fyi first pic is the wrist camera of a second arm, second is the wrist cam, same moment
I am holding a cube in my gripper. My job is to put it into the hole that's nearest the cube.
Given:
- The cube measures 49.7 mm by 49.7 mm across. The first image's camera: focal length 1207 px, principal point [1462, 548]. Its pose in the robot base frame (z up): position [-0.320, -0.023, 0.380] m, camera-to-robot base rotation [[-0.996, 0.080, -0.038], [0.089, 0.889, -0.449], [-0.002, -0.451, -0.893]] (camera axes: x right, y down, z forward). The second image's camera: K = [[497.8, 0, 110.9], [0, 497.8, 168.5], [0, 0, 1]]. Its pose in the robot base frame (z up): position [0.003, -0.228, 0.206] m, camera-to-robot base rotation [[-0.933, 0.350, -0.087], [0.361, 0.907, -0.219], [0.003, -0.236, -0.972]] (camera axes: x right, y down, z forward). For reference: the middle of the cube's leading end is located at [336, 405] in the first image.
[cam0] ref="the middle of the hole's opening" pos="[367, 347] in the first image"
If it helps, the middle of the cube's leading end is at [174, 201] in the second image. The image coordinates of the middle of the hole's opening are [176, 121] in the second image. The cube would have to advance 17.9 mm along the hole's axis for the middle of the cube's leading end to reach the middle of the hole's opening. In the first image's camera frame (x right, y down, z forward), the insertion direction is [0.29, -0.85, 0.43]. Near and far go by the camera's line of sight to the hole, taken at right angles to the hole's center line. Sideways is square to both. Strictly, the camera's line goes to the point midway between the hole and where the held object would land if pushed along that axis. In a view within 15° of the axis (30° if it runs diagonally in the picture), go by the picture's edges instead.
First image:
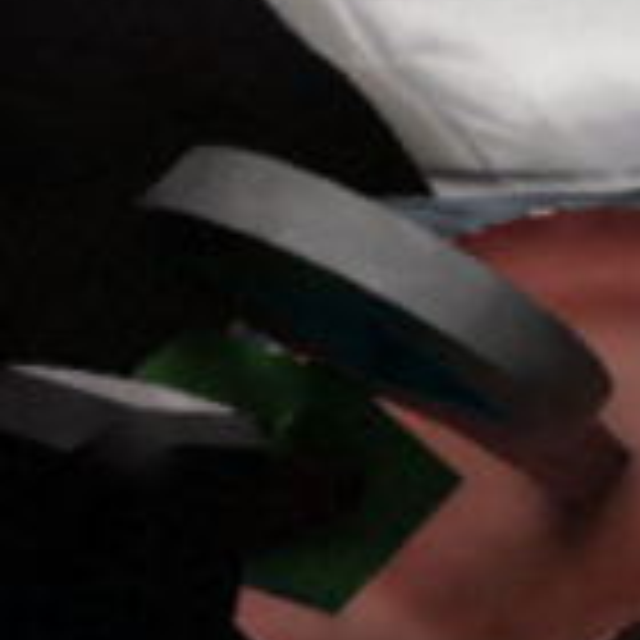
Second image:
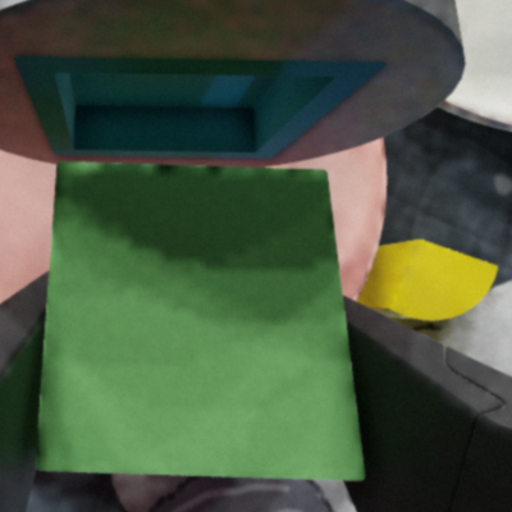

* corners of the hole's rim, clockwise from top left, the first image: [213, 269], [369, 312], [505, 417], [365, 377]
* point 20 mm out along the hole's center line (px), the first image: [318, 403]
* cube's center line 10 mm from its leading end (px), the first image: [307, 432]
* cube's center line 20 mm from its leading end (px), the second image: [176, 290]
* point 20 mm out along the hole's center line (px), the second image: [178, 207]
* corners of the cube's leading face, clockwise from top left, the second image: [56, 159], [328, 168], [253, 229], [73, 223]
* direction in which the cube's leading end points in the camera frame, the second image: [0.03, -0.94, 0.34]
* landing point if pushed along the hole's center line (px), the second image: [173, 127]
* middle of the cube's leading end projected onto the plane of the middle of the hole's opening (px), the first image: [378, 356]
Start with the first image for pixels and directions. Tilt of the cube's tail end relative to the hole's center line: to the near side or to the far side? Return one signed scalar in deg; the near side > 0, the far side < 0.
+3
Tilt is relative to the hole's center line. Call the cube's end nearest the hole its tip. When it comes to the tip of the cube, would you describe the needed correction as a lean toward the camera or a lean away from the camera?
Toward
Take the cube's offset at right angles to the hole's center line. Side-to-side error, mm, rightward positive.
3.3 mm
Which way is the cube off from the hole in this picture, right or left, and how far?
Right, 3.3 mm
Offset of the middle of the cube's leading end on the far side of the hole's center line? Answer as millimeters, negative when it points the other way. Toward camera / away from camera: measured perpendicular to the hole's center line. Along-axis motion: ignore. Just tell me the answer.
+2.8
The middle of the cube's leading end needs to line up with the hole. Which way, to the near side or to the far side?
near side
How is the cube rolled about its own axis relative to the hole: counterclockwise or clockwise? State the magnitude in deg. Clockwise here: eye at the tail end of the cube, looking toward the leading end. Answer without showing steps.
0°
